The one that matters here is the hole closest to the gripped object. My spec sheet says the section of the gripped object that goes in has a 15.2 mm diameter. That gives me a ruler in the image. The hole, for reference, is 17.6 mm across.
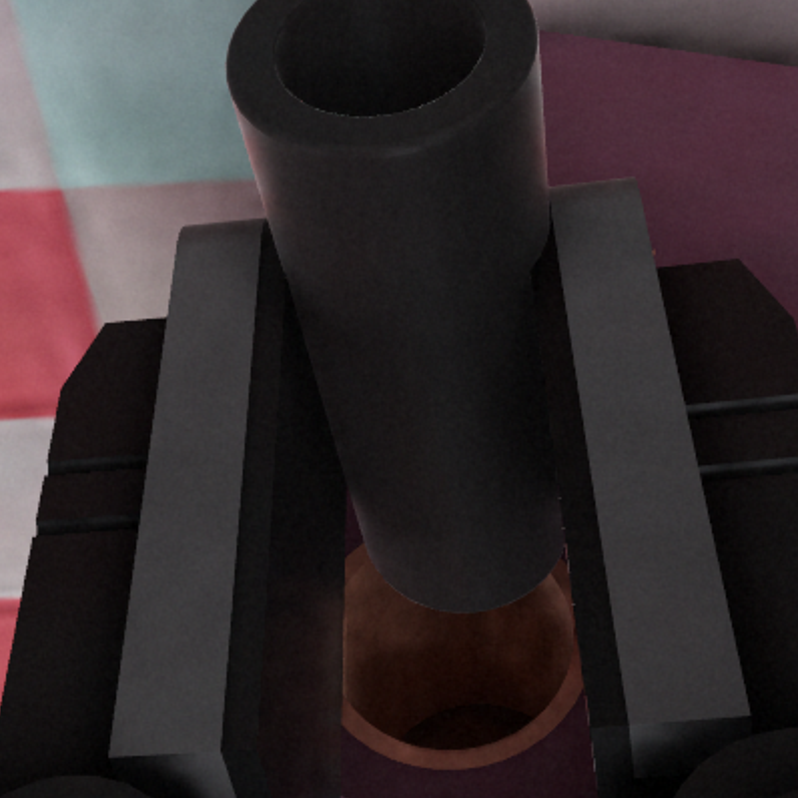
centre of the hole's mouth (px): [449, 634]
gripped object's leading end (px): [466, 527]
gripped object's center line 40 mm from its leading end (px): [390, 104]
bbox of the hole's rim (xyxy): [329, 530, 572, 749]
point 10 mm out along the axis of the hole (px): [435, 556]
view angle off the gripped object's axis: 33 degrees

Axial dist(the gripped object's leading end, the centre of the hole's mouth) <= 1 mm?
no
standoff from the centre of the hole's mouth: 11.7 mm
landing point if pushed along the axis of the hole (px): [481, 619]
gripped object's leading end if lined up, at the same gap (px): [432, 542]

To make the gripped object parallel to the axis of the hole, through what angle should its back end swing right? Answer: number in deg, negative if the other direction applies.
1

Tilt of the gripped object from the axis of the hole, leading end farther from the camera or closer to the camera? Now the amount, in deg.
farther, 1 degree

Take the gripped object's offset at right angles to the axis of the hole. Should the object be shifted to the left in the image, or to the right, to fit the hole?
It should be shifted to the left.

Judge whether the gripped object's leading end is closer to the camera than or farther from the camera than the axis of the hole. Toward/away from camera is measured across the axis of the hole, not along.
farther

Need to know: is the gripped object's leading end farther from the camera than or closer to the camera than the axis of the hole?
farther
